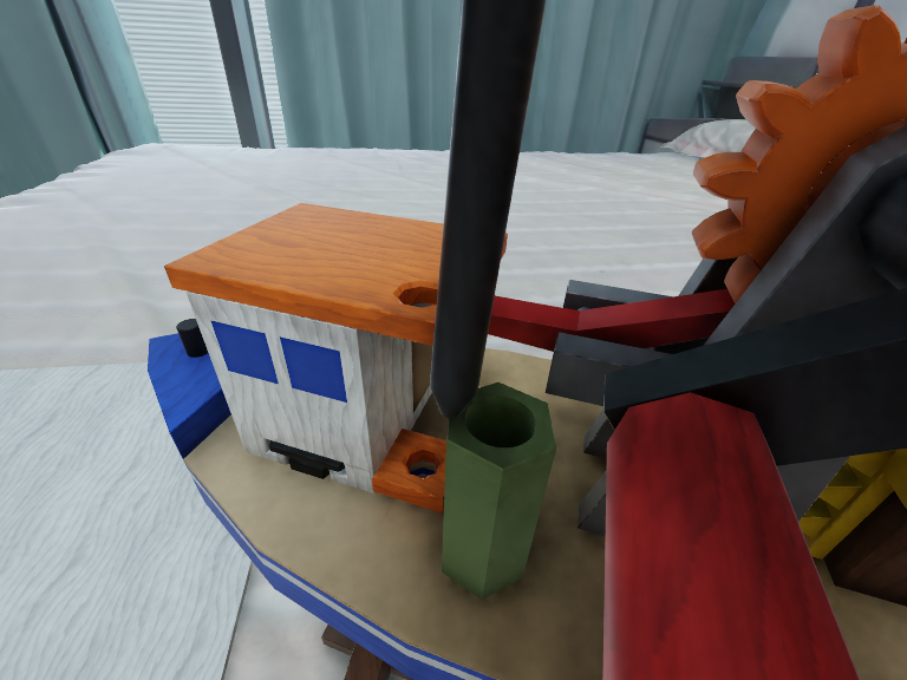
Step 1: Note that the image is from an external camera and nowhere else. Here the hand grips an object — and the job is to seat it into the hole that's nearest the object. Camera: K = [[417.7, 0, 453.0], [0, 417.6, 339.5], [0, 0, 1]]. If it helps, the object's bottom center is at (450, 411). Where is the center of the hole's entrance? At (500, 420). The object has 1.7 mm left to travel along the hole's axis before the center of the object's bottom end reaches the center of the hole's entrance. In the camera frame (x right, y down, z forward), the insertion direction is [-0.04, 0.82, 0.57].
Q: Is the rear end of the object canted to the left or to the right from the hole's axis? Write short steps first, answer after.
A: Bottom at (450, 411)
50 mm back along its center line: (487, 125)
If it were straight, that would be at (463, 123)
The difference has a component of 24.5 px to the right
At about 7.96 px/mm, that's 24.5 / 7.96 = 3.1 mm
Its rear end leans asin(3.1 / 50) = 4° that way, so its bottom points to the left
Answer: Right
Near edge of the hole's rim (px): (499, 447)
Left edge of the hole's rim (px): (465, 416)
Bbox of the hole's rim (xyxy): [464, 395, 535, 447]
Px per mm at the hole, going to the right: 5.1
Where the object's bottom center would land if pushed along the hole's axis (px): (450, 418)
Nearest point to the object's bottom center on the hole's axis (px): (501, 413)
